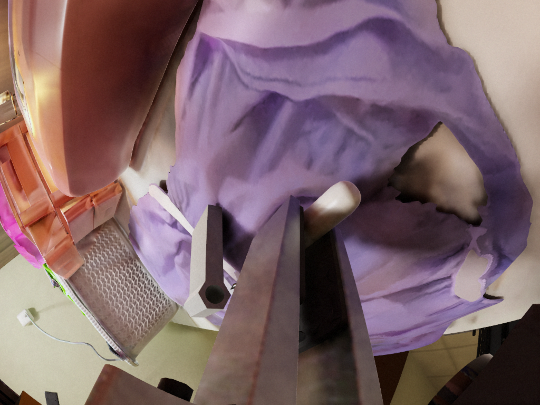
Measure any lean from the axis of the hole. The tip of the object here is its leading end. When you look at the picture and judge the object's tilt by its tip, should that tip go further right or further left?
The tip should go further right.
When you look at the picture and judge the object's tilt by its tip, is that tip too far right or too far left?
The tip is too far left.
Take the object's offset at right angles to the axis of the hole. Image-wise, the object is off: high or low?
High
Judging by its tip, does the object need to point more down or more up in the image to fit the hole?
up
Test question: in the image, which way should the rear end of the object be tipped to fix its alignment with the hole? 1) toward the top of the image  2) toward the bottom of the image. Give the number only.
2
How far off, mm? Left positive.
-7.7 mm
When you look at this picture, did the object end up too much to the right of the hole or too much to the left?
right
